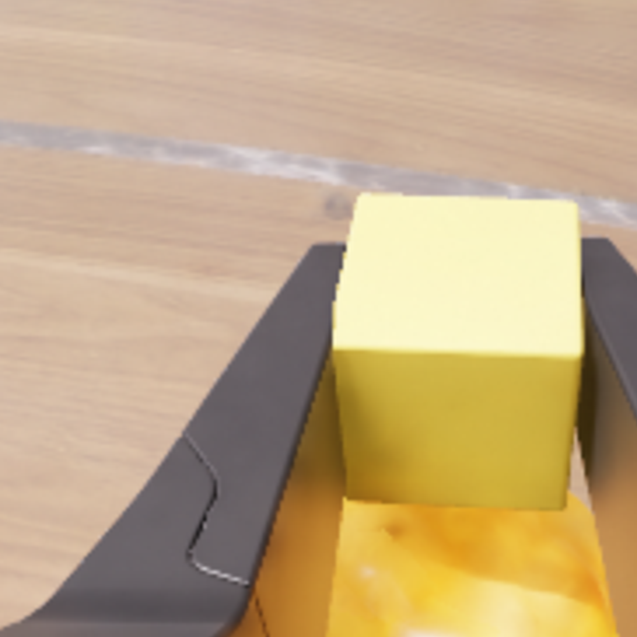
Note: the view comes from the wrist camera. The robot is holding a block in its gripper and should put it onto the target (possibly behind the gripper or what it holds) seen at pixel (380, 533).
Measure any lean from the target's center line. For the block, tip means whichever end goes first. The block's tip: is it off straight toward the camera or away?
Away, by 6°.
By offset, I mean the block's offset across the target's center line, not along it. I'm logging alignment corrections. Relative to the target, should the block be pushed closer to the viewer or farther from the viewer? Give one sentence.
It should be pushed closer to the viewer.
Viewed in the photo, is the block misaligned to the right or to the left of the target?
Right
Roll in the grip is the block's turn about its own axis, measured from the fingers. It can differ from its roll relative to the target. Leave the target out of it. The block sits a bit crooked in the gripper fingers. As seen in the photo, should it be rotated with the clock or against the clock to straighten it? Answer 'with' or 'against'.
against
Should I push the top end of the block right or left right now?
Right
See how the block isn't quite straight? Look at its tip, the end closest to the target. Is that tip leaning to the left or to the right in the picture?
Right
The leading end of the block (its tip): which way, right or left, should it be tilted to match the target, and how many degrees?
Left, 6°
